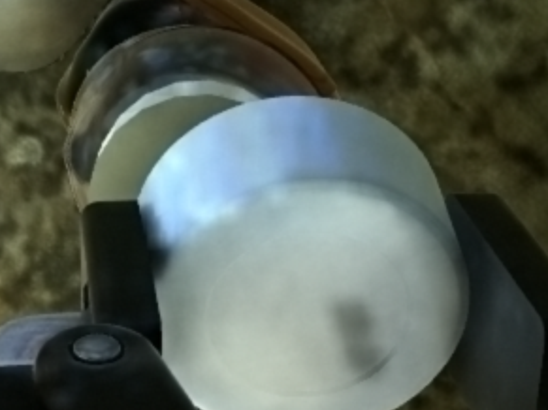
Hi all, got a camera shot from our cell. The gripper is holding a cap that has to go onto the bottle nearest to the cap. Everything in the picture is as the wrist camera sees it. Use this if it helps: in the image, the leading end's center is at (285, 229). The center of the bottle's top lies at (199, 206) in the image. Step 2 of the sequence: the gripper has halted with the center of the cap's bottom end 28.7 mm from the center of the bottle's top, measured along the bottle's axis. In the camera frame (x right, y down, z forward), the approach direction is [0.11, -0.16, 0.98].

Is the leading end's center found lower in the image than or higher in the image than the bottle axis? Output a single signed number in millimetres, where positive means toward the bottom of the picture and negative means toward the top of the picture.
-3.8
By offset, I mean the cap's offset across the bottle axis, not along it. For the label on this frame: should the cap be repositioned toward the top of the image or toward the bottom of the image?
Bottom
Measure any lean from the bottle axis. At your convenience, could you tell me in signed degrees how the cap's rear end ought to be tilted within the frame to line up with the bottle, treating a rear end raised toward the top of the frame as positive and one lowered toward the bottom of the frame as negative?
+20°
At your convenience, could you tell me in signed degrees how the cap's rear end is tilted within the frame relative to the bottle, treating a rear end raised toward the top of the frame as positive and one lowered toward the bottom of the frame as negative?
-20°
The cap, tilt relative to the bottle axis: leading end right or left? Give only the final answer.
Left
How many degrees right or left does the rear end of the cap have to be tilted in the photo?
5° left.
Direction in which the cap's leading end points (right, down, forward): [0.01, -0.48, 0.88]
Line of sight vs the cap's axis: 35°
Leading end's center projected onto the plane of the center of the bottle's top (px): (274, 184)
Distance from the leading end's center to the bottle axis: 12.1 mm
